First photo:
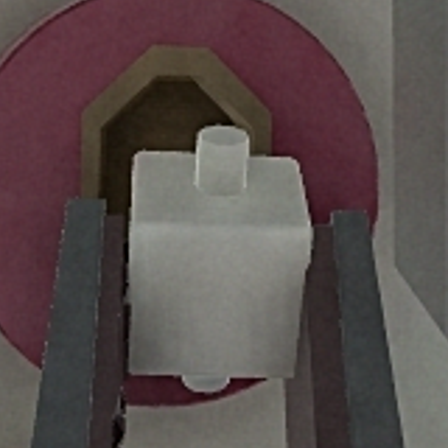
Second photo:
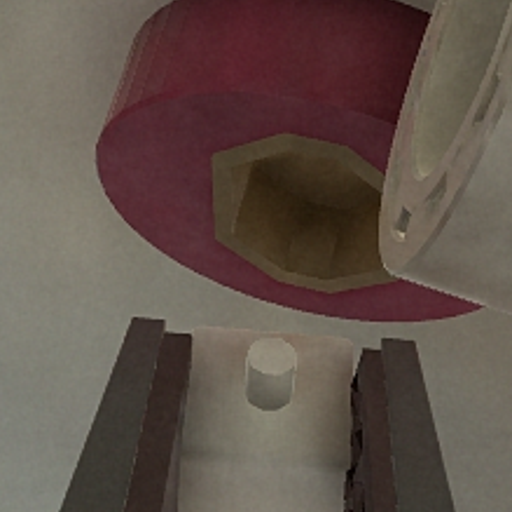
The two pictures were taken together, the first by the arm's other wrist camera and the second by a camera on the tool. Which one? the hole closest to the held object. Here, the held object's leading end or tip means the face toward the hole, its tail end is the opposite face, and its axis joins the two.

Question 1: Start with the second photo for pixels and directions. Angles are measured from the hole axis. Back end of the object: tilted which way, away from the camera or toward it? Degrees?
Toward the camera, 19.2°
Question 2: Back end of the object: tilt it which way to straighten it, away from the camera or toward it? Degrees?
Away from the camera, 19.2°
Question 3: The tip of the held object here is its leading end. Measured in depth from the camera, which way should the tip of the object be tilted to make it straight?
Toward the camera
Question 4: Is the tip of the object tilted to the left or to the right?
The tip is tilted to the left.
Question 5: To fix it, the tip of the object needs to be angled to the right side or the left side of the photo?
It needs to be angled to the right side.
